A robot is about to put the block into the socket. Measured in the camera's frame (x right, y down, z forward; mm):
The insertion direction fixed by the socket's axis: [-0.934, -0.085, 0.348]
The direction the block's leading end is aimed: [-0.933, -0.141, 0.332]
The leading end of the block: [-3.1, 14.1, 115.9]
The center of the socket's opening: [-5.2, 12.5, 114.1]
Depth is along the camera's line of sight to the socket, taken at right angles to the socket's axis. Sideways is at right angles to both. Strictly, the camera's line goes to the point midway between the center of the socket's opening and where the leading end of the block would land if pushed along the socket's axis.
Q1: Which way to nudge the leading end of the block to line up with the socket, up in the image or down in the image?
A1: up
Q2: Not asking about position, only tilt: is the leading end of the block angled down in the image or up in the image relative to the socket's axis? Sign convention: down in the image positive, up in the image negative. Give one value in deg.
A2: -3
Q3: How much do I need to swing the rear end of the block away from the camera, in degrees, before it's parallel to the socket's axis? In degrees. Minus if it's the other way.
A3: -1
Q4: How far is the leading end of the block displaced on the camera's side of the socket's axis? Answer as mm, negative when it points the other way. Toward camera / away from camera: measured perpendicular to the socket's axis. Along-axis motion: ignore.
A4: -2.7
